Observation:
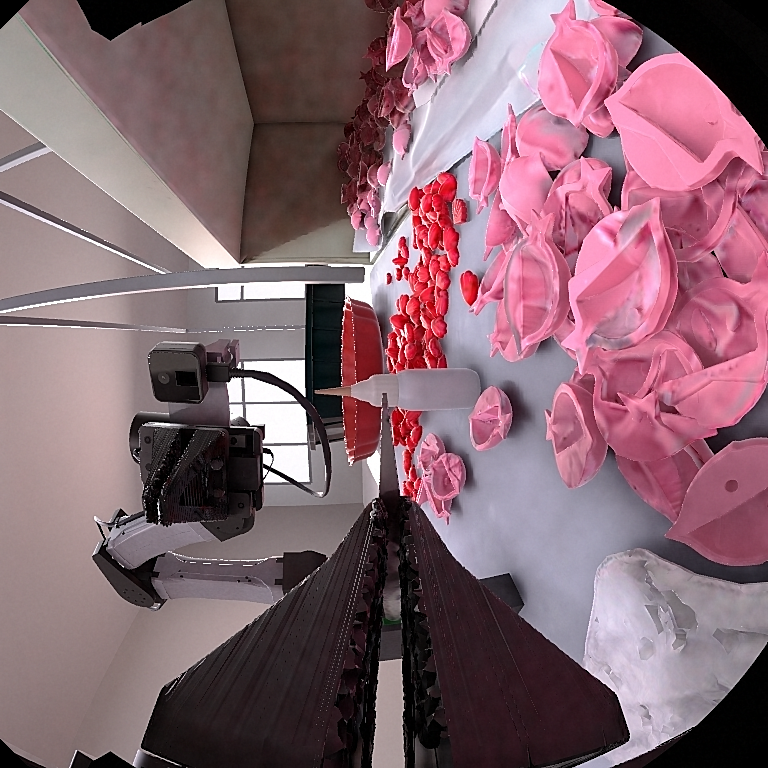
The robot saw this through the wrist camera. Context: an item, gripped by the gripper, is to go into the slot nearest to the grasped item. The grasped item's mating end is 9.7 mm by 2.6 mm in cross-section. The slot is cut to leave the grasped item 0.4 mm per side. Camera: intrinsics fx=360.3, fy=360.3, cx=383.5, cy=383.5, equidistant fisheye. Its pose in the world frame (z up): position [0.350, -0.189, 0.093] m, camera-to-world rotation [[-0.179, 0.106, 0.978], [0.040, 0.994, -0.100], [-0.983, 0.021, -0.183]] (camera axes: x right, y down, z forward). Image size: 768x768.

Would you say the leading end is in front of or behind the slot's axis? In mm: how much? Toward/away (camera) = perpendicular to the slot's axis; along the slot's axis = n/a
0.0 mm

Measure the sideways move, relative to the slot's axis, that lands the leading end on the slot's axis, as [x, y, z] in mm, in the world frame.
[0.0, 0.0, -0.1]

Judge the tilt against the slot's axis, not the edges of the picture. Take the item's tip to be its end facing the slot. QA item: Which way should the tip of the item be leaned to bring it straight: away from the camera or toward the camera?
The tip should be leaned 6° toward the camera.

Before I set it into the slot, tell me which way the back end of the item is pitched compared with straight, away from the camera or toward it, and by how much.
Toward the camera by 6°

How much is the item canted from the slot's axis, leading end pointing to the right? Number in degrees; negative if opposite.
+5

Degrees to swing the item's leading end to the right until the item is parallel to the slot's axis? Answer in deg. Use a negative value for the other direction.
-5

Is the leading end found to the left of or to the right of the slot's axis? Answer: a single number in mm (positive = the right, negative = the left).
-0.1

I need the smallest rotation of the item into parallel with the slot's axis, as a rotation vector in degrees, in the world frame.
[6, -4, 4]
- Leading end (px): (395, 618)
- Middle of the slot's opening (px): (395, 620)
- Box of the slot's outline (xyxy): [383, 615, 407, 624]
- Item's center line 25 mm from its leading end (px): (394, 596)
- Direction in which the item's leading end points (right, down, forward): [0.04, 0.86, 0.51]
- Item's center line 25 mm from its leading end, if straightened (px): (400, 591)
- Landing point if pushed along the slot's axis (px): (395, 620)
